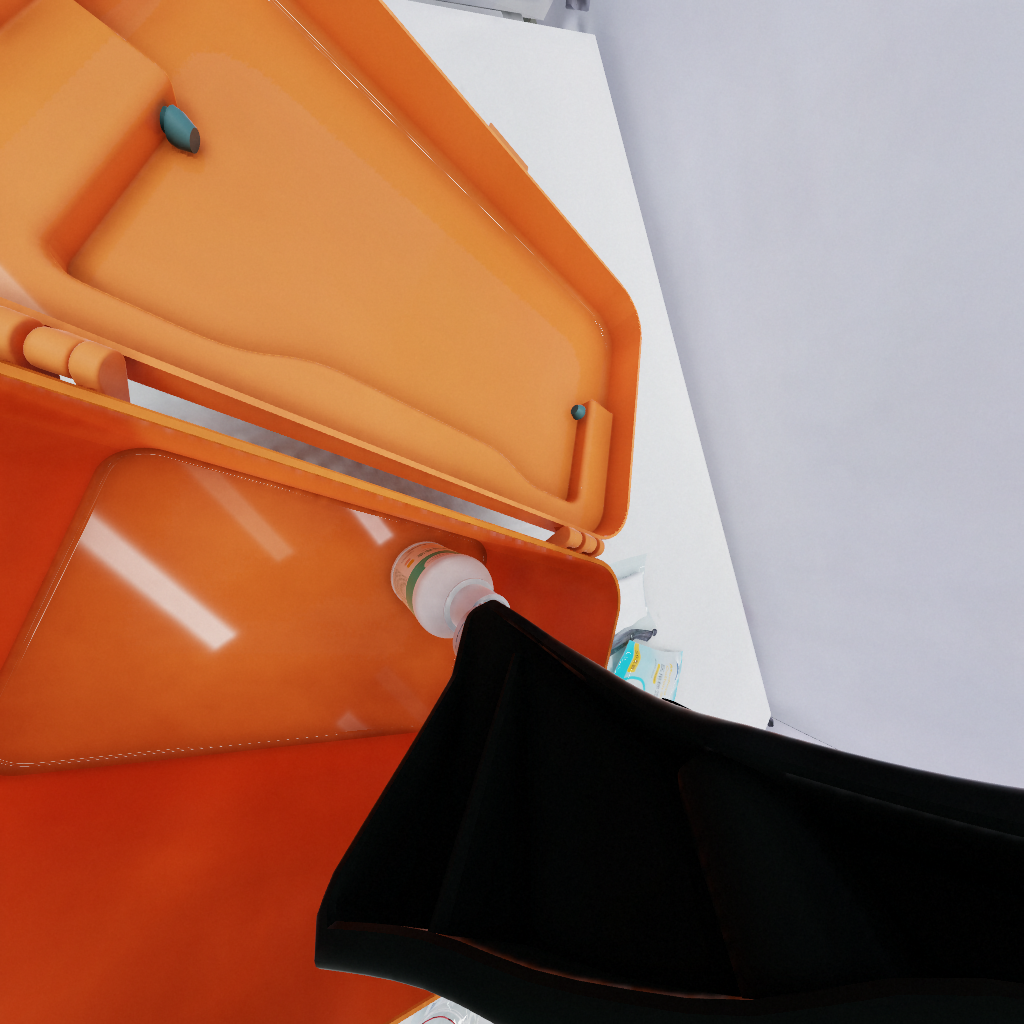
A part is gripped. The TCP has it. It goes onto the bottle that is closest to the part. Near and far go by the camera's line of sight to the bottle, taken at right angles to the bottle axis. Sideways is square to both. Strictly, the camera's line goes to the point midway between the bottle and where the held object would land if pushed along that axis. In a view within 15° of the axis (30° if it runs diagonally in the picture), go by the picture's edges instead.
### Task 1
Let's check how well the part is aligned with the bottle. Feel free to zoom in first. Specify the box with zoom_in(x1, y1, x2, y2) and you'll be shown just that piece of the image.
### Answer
zoom_in(440, 560, 570, 690)
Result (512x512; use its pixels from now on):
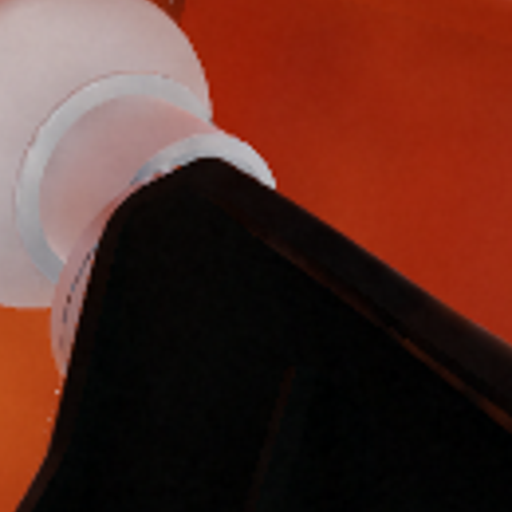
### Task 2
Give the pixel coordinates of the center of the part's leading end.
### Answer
(175, 290)
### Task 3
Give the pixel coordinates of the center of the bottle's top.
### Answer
(196, 235)
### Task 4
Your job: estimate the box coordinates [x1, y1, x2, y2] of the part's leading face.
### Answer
[49, 163, 287, 418]
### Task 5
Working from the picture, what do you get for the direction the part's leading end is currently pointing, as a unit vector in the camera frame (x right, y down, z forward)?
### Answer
[-0.51, -0.12, 0.85]
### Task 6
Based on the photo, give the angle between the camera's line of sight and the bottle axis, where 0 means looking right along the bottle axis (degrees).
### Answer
37
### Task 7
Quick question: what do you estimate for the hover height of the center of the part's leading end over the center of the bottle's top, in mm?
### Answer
5.3
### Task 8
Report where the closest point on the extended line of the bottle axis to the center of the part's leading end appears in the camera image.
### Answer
(219, 252)
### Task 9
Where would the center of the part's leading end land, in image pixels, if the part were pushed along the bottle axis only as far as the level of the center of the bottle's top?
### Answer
(152, 272)
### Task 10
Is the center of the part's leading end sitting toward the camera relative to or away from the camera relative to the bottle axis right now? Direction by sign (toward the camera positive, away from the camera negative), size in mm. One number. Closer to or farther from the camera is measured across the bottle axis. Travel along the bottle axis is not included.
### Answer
+2.1
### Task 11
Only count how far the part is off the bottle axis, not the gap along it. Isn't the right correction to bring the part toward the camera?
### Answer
No
